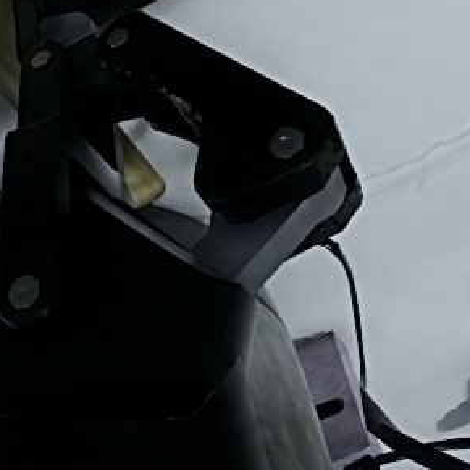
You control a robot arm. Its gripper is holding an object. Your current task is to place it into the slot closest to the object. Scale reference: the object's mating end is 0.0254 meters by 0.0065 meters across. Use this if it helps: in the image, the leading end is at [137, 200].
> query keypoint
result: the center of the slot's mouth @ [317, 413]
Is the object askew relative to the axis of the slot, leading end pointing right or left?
left
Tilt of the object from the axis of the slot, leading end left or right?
left
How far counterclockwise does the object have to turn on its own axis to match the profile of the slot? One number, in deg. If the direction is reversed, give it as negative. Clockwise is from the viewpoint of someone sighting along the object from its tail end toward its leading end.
-1
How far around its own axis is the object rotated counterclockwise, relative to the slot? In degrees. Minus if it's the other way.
1
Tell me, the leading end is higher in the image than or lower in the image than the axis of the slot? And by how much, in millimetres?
22.4 mm higher
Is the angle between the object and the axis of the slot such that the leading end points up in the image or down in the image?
up
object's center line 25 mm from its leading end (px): [106, 164]
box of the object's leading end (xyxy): [108, 185, 167, 216]
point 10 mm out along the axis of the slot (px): [312, 409]
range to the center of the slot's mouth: 40.9 cm
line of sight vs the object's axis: 43 degrees
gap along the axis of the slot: 210.3 mm
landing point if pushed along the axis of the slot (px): [313, 380]
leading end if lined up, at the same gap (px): [134, 249]
